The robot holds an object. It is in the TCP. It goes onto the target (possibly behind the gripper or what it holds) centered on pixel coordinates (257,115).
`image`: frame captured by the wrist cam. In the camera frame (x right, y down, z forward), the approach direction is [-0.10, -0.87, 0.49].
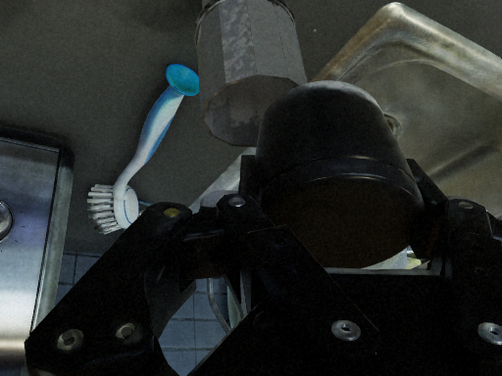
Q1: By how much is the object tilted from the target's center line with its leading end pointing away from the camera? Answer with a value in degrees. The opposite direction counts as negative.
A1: +11

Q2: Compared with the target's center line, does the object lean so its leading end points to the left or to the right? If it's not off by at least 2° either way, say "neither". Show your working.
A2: Leading end at [319, 129]
50 mm back along its center line: [333, 229]
If it were straight, that would be at [345, 240]
The difference has a component of 11.5 px to the left
At about 2.91 px/mm, that's 11.5 / 2.91 = 4.0 mm
Its tail end leans asin(4.0 / 50) = 5° that way, so its leading end points to the right
Answer: Right
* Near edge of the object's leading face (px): [315, 79]
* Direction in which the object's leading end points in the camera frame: [0.01, -0.77, 0.64]
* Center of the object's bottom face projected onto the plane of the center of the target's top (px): [314, 103]
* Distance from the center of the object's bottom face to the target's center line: 25.0 mm
